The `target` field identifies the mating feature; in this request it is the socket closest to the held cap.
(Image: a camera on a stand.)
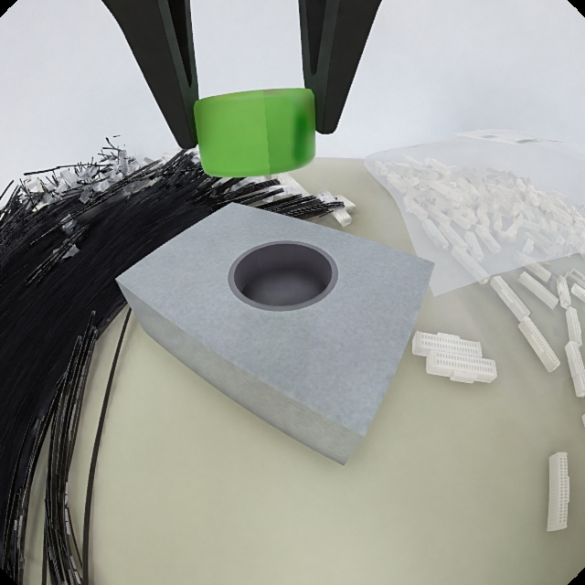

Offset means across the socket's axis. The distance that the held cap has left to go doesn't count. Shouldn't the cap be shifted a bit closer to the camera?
Yes
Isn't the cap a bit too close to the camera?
No
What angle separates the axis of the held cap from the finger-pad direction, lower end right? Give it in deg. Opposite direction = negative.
0.1
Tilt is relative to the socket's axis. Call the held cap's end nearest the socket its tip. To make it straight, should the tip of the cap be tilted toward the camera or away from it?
The tip should be tilted 1.9° away from the camera.
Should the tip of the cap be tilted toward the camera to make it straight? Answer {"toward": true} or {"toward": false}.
{"toward": false}
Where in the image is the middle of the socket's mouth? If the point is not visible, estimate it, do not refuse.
(282, 270)
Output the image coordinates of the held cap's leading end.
(258, 160)
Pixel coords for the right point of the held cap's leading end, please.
(315, 156)
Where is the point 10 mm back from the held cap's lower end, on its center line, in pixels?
(255, 124)
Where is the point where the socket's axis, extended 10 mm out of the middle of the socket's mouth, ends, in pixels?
(280, 244)
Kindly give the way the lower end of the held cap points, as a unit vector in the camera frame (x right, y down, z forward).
[0.04, 0.75, 0.66]
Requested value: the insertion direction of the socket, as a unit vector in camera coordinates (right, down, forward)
[0.03, 0.73, 0.68]
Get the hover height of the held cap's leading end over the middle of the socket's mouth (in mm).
34.6
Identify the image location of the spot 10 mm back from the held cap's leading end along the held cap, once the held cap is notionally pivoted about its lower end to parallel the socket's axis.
(255, 124)
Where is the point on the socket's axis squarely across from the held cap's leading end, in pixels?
(275, 163)
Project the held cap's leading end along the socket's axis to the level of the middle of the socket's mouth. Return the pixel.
(268, 263)
